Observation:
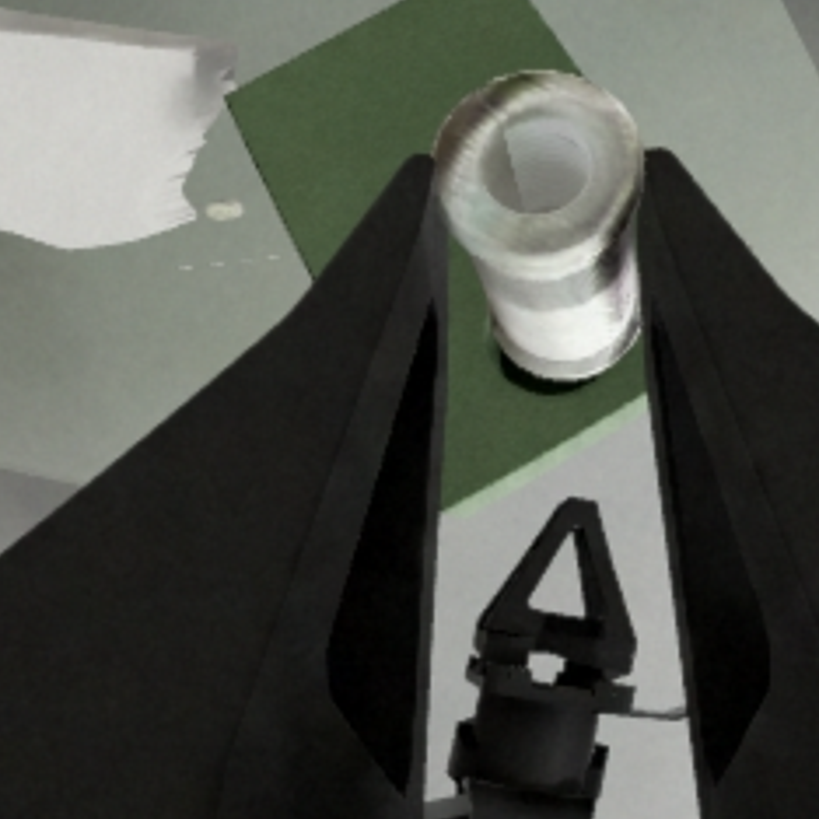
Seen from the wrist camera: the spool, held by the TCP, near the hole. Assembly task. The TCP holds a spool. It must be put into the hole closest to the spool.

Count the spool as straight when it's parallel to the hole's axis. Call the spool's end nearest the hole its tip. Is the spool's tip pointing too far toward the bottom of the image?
Yes
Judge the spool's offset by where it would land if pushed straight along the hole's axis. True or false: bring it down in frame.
False
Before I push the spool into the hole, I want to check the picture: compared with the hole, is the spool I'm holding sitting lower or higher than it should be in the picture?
lower
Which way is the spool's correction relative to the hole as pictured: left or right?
Left
